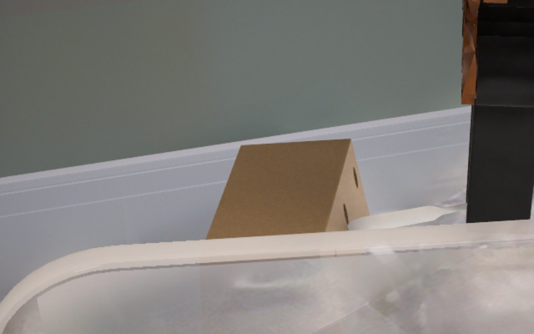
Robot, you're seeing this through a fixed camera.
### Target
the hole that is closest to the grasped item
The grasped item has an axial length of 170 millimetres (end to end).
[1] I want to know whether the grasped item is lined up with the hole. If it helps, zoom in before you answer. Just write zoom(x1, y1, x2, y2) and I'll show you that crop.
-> zoom(320, 180, 420, 280)
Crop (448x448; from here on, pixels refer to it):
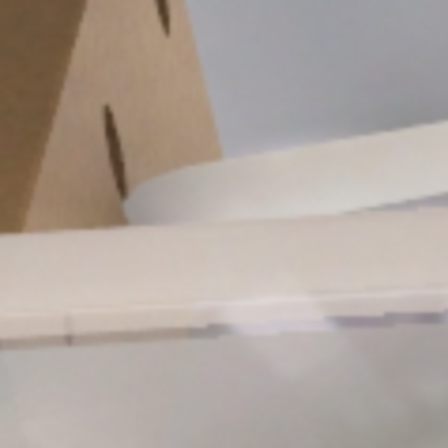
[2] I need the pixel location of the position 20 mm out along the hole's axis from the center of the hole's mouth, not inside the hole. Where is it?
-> x=358, y=142
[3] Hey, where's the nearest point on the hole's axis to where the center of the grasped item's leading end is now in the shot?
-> x=119, y=152
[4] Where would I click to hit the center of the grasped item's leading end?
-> x=126, y=215
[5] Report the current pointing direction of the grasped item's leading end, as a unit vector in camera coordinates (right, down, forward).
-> [-0.94, 0.18, 0.27]
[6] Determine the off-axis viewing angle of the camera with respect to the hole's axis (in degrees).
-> 75
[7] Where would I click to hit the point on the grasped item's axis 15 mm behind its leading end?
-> x=306, y=182
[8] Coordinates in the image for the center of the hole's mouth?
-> x=115, y=152
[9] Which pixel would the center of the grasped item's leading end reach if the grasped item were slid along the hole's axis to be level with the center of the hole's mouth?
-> x=122, y=215
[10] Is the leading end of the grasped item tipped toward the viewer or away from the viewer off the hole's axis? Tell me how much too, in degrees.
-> 2° toward
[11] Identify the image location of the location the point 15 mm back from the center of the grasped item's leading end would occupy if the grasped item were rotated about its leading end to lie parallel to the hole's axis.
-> x=307, y=208
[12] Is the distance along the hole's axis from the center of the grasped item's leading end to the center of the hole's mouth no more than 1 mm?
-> yes
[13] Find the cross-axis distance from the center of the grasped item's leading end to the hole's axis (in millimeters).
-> 5
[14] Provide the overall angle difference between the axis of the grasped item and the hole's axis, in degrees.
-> 8
